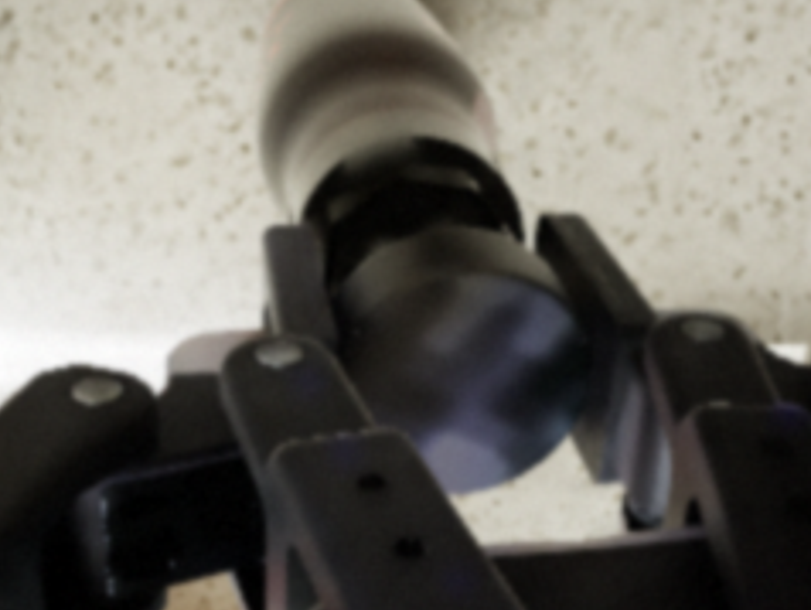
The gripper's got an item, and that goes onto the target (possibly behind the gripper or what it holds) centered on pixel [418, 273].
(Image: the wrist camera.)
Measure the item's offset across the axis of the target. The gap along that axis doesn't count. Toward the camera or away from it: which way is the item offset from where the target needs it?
Away

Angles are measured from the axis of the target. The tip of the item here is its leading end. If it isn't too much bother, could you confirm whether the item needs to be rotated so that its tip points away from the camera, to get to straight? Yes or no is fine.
Yes

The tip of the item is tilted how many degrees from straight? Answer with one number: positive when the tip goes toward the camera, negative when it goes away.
+9°

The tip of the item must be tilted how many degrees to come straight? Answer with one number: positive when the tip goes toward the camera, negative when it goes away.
-9°

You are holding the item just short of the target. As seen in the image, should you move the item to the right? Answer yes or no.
No
